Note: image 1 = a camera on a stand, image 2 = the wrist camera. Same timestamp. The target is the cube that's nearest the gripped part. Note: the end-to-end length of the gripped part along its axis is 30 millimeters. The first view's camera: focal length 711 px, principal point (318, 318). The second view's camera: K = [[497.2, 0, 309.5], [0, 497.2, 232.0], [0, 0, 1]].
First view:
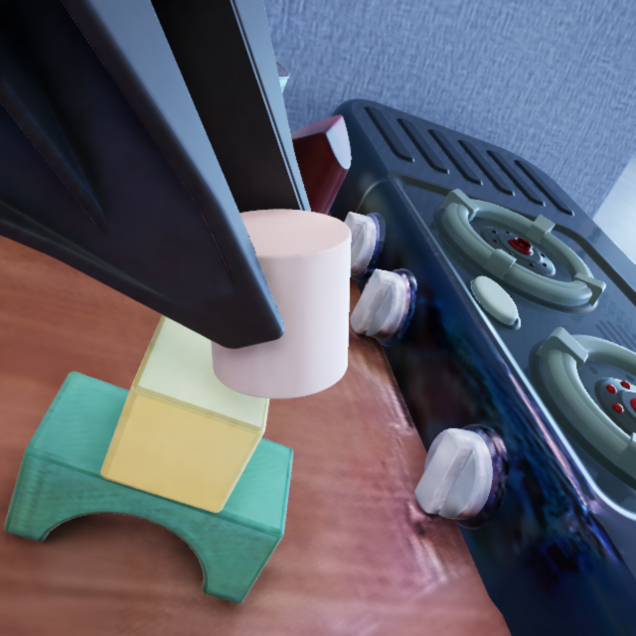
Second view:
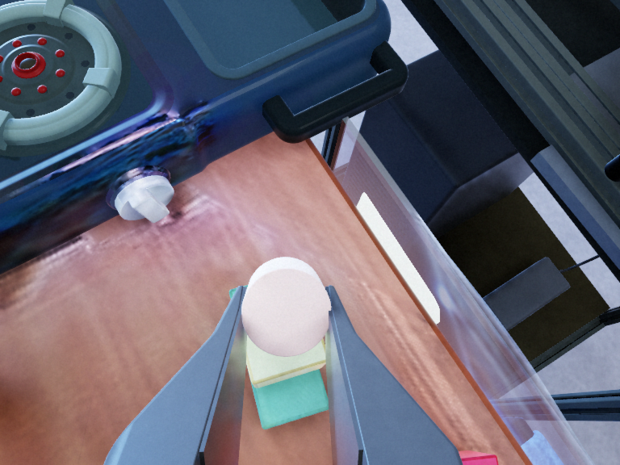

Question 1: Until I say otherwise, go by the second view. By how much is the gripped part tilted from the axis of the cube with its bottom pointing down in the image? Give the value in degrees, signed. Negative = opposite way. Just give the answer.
-24
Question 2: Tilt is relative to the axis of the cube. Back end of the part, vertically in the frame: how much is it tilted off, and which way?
24°, down
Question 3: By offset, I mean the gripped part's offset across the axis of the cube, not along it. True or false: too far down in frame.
False
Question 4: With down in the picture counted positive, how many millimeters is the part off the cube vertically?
-13.7 mm
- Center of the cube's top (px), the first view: (211, 365)
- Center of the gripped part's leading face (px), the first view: (280, 364)
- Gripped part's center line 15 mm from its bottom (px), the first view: (279, 299)
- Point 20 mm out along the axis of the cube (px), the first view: (242, 295)
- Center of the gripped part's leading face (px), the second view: (285, 294)
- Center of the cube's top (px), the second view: (281, 335)
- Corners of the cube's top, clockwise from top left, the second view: (231, 311), (307, 289), (331, 361), (252, 386)
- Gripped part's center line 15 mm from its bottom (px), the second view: (285, 303)
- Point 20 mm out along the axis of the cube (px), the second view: (282, 327)
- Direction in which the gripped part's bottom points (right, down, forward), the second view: [-0.07, -0.07, 1.00]
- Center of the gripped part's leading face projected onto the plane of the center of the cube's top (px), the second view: (284, 300)
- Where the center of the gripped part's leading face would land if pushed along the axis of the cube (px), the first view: (262, 398)
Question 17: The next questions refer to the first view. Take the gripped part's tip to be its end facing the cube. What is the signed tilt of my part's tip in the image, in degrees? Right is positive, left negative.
24°
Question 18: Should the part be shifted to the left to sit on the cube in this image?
Yes
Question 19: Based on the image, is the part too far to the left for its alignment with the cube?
No
